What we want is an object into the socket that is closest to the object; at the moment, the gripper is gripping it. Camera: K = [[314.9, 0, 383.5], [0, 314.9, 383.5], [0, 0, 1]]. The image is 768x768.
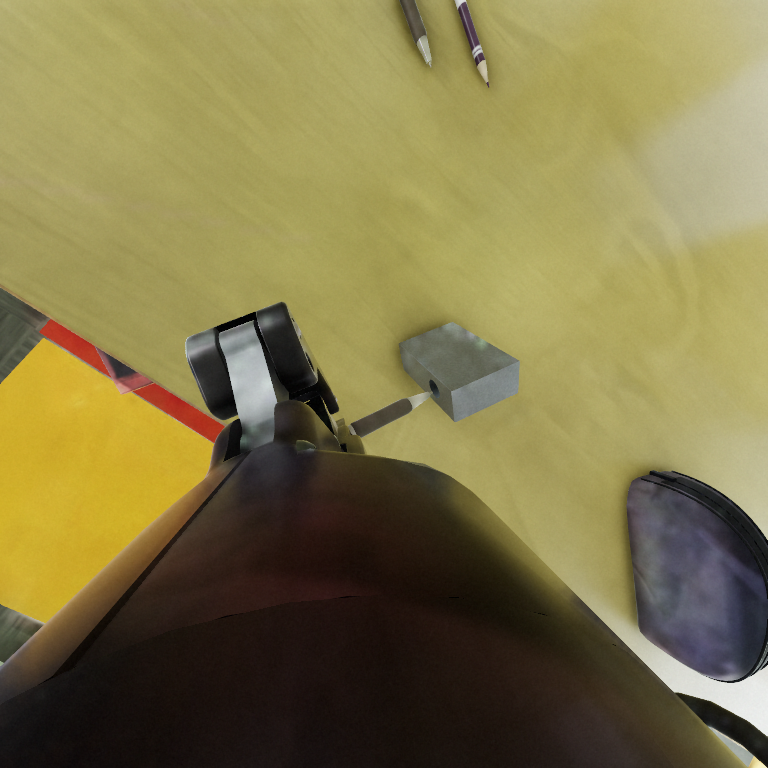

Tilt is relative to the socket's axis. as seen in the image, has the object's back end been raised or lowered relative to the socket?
it's been lowered.

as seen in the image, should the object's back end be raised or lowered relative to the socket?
it should be raised.

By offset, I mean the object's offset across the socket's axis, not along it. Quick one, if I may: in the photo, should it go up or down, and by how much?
Up, 1 mm

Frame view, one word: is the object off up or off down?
down

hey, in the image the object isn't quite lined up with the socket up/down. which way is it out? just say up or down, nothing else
down

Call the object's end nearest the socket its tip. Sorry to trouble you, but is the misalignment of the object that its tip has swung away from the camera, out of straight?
Yes

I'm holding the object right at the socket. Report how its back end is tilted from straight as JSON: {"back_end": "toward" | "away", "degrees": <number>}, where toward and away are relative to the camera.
{"back_end": "toward", "degrees": 9}

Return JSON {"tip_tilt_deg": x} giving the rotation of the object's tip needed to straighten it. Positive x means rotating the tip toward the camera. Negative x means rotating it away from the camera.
{"tip_tilt_deg": 9}

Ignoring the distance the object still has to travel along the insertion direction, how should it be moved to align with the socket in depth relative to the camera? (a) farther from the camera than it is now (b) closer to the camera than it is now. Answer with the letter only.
a

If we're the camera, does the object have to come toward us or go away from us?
away from us

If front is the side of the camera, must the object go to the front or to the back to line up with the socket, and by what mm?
To the back, 7 mm.
